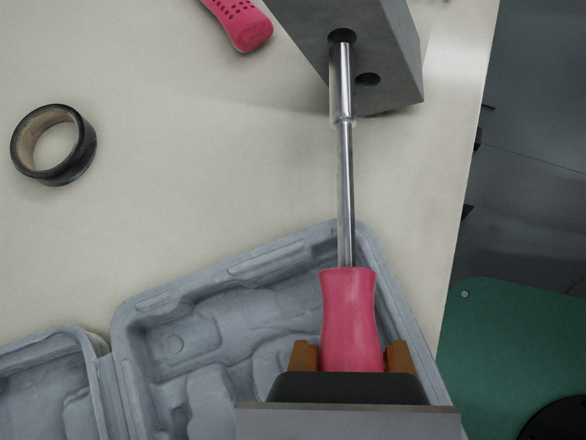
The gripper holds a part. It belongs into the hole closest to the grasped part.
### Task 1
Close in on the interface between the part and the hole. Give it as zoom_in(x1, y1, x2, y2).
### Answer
zoom_in(280, 10, 430, 160)
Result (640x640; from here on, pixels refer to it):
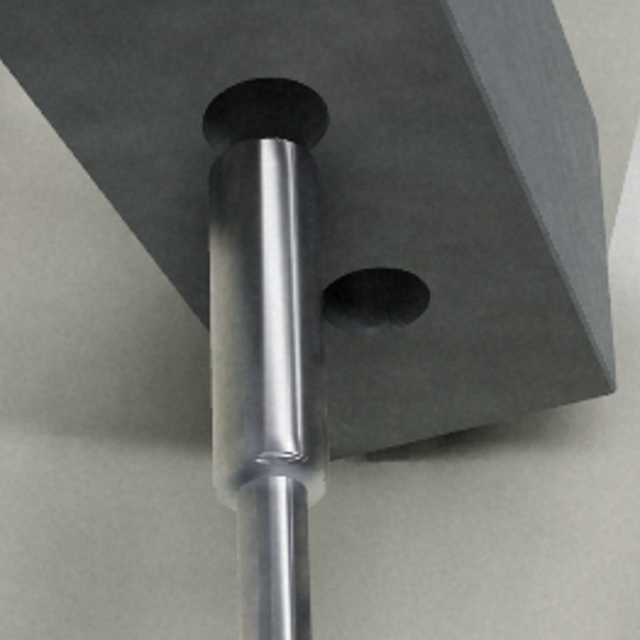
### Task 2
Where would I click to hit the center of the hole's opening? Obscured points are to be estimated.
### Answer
x=265, y=122
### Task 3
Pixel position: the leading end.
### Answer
x=263, y=172
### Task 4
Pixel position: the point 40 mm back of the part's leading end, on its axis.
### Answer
x=274, y=560
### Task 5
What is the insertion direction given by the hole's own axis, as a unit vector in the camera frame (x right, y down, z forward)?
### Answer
[0.02, -0.95, 0.30]
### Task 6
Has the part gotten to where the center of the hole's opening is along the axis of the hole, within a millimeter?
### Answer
yes
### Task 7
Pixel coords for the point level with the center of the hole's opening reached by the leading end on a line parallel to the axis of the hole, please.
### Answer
x=263, y=170
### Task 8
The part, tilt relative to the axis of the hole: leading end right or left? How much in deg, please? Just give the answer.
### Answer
left, 1°
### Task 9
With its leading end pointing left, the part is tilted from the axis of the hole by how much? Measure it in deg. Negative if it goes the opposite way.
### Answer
+1
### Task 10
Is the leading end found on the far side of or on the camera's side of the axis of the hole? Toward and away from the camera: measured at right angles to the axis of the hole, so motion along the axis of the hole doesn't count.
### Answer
far side
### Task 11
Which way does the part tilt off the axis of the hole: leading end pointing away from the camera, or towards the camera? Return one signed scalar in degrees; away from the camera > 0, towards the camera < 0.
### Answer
0
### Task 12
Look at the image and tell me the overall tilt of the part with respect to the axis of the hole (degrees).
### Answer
1°
